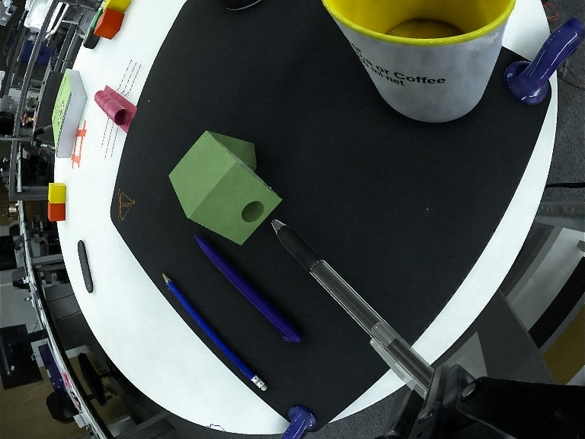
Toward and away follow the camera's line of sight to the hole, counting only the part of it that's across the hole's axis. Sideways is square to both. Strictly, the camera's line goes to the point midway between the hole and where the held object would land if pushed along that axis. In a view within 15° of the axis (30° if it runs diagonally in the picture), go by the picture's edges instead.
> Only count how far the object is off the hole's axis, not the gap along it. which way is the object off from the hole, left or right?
right
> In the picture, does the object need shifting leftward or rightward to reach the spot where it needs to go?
It needs shifting leftward.
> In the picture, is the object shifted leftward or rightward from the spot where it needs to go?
It's shifted rightward.
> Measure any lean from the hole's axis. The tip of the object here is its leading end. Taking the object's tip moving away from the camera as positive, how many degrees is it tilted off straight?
-5°
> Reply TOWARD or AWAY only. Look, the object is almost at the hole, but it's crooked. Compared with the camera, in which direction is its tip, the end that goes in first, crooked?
TOWARD
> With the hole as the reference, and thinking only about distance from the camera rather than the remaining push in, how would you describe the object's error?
Further from the camera than the target
